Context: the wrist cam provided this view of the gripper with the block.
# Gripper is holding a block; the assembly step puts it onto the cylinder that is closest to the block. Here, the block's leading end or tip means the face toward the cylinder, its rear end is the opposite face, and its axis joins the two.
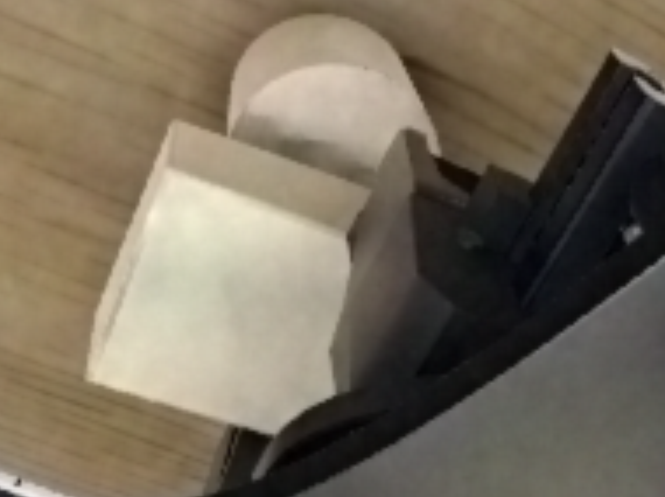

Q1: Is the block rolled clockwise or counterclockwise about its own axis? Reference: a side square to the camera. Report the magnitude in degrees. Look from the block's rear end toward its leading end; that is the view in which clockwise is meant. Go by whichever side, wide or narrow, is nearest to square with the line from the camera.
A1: 34° clockwise

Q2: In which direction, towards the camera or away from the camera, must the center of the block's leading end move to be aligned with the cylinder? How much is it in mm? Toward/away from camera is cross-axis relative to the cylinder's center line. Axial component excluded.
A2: 12.5 mm towards

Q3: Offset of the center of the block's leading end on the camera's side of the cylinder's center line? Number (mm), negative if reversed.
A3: -12.5

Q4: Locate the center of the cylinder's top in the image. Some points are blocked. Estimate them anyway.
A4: (334, 166)

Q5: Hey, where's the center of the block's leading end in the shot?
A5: (354, 296)

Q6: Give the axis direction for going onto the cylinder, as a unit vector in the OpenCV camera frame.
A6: [-0.01, -0.54, 0.84]

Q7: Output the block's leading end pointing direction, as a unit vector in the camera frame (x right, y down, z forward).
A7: [-0.02, -0.59, 0.81]

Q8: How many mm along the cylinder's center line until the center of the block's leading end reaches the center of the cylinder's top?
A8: 14.2 mm

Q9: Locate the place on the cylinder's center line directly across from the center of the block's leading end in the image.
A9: (342, 209)

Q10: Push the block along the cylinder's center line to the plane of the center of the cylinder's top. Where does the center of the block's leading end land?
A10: (346, 247)

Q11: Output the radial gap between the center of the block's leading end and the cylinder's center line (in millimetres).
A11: 12.6

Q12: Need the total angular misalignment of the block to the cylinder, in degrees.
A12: 4
